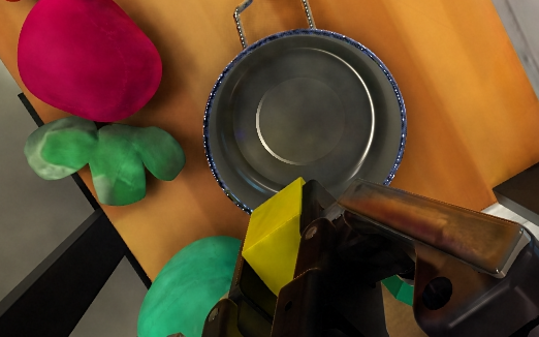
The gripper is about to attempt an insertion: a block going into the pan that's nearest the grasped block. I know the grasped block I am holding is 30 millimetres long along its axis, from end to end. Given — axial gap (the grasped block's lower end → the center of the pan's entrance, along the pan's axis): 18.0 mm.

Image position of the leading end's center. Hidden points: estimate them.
(294, 217)
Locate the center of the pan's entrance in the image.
(307, 132)
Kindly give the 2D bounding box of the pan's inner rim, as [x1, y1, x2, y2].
[207, 33, 402, 225]
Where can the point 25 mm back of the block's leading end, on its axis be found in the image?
(296, 251)
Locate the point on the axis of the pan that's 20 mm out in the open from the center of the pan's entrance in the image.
(311, 142)
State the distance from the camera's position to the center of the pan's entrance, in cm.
18.7 cm
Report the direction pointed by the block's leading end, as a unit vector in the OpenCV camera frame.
[-0.06, -0.18, 0.98]
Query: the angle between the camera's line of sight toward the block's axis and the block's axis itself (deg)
29.0°
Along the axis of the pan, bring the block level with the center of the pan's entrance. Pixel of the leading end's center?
(292, 201)
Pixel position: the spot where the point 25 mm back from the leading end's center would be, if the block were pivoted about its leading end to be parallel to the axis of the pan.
(298, 246)
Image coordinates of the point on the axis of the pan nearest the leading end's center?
(310, 141)
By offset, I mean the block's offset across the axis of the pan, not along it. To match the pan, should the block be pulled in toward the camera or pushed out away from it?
Pulled in
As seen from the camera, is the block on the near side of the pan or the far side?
far
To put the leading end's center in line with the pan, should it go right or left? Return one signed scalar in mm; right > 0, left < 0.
15
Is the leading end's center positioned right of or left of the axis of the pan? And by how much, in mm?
Left, 15 mm
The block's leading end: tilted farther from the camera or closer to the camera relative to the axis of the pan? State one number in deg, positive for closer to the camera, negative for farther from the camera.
3.8
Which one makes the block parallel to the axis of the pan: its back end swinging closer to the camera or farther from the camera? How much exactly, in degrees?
Closer, 3.8°
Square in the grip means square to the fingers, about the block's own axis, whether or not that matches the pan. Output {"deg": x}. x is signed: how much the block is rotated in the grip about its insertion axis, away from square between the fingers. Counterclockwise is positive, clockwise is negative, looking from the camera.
{"deg": -8.0}
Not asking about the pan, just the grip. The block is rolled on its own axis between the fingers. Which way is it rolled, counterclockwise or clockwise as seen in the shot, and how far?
Clockwise, 8.0°
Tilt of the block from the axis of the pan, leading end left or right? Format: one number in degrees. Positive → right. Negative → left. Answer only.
2.5
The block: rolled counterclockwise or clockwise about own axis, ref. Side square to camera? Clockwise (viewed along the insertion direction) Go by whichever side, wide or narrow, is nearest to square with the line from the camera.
Counterclockwise
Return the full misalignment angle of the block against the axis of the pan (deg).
4.5°
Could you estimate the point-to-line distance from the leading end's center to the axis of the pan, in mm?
35 mm
